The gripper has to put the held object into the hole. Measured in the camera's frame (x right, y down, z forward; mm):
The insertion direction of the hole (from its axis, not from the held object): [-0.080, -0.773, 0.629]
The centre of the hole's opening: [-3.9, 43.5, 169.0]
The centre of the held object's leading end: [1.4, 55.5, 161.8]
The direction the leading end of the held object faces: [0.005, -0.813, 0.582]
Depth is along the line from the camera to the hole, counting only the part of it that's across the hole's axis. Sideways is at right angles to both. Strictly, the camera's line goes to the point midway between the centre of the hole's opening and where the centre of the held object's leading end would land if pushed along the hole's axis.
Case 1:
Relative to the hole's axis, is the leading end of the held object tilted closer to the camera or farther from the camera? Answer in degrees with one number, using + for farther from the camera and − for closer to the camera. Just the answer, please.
-3.4
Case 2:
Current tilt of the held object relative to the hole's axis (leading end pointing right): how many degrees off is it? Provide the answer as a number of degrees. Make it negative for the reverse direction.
4.9
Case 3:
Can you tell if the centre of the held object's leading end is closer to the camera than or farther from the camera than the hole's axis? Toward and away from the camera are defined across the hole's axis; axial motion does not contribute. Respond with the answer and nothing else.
farther
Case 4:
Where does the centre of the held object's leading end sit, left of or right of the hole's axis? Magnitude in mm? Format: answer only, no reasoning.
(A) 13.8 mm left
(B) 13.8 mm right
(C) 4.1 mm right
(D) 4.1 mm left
C
